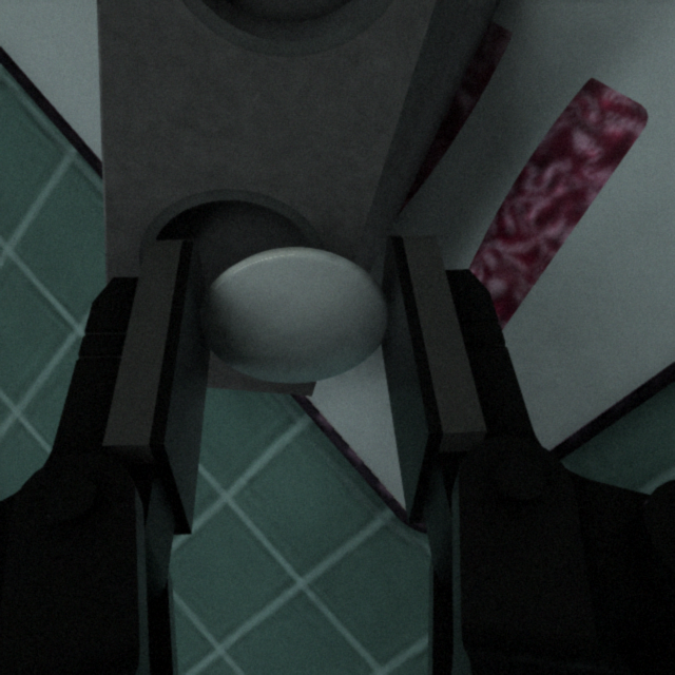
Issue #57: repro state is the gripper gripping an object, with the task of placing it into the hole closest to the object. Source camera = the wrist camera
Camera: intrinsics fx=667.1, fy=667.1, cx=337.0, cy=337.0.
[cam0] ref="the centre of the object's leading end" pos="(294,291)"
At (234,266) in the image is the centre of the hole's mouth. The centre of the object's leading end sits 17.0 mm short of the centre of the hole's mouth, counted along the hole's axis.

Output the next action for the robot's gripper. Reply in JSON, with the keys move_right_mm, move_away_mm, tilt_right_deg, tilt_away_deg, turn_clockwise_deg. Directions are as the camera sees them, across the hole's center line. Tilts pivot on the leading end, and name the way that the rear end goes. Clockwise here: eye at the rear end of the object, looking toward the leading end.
{"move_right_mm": -10.5, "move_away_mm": 10.1, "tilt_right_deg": 0, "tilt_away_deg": -1, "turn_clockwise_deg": 0}
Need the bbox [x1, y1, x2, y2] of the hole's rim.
[151, 200, 314, 322]
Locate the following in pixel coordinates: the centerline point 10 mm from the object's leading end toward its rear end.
(295,337)
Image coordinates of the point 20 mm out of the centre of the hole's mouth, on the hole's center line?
(230,345)
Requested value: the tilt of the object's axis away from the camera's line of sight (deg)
44
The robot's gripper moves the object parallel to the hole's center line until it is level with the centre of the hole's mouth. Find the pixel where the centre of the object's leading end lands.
(292,225)
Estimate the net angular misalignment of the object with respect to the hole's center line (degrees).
1
